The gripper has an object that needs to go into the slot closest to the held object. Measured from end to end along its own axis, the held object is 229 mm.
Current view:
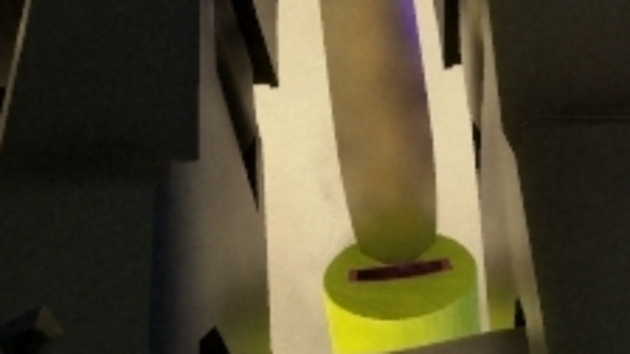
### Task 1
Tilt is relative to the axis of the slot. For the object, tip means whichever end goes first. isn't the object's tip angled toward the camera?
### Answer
no
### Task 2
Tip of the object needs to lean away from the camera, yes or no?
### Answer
No
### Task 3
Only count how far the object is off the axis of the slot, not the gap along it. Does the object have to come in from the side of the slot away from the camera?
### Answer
No
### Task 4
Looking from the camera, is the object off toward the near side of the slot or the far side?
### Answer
Near side
